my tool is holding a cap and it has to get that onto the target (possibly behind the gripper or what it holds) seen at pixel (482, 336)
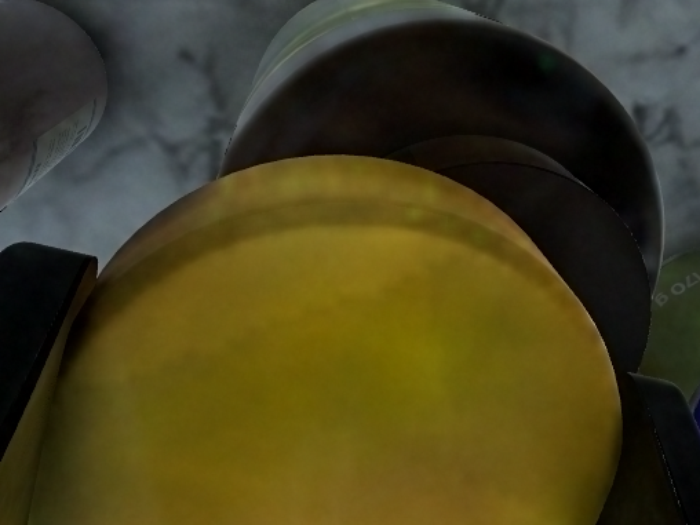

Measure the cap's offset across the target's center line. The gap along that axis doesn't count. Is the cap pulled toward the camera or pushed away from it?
pulled
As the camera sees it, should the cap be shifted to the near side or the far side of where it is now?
the far side
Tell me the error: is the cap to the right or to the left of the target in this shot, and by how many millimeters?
To the left, 19.1 millimeters
